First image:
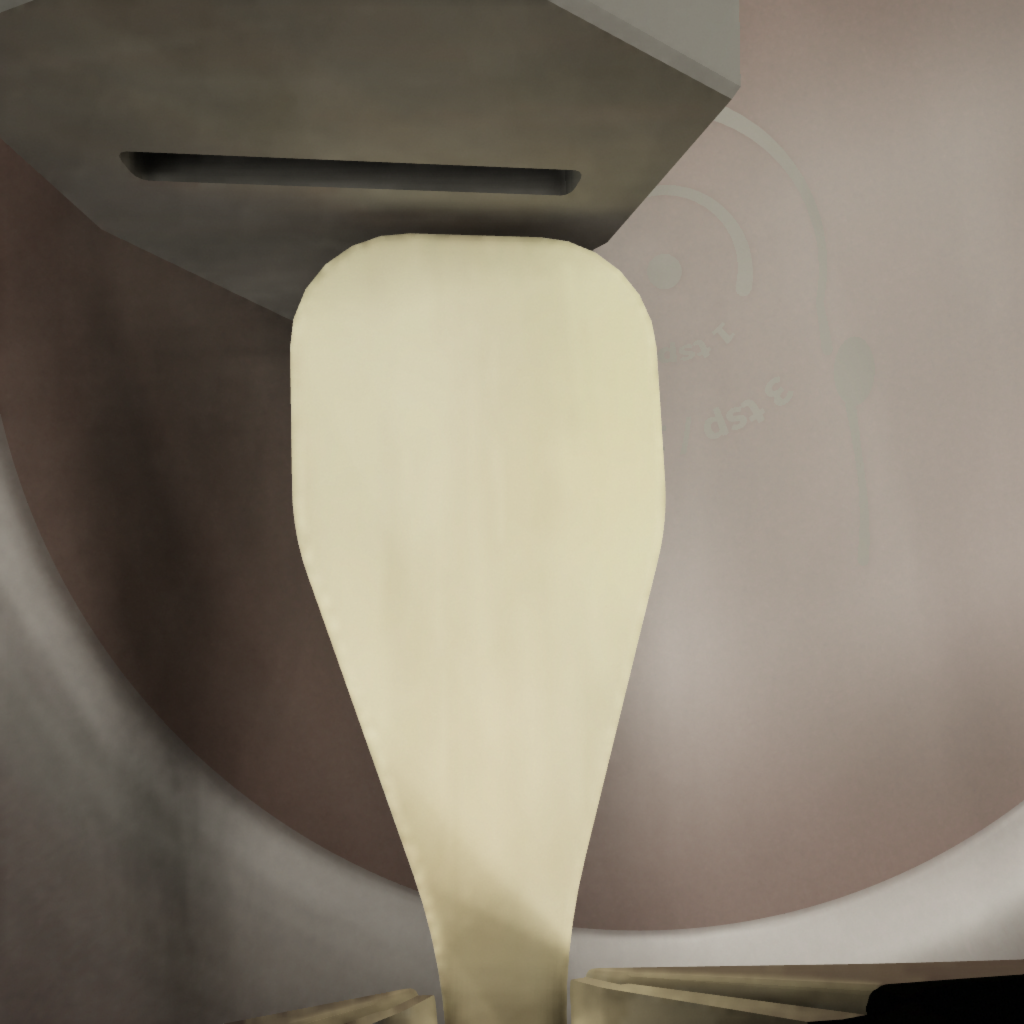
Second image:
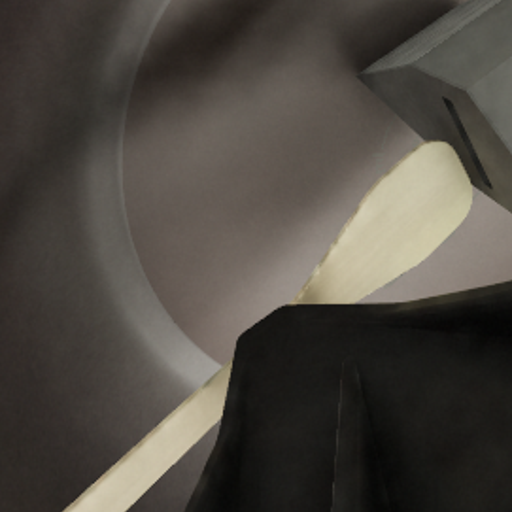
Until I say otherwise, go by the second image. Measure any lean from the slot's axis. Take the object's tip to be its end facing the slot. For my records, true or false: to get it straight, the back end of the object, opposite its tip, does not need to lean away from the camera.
False
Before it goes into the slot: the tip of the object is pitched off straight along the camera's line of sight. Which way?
Away from the lens
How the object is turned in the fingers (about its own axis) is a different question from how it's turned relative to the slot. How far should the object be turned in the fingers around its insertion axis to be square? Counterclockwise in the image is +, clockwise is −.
6°
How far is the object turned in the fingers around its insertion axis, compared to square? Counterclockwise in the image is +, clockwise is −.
-6°
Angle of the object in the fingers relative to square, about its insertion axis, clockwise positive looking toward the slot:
+6°
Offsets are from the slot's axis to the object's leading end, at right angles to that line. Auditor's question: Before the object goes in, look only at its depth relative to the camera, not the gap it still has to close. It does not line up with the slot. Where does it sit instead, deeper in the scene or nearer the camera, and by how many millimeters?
Deeper in the scene, 9.7 mm
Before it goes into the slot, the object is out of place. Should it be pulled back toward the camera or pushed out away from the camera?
Pulled back
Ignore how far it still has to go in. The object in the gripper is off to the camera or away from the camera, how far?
Away from the camera, 9.7 mm.
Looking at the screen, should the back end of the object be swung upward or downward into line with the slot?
upward
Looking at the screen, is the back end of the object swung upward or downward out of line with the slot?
downward
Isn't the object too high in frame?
No
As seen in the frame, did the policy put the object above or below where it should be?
Below
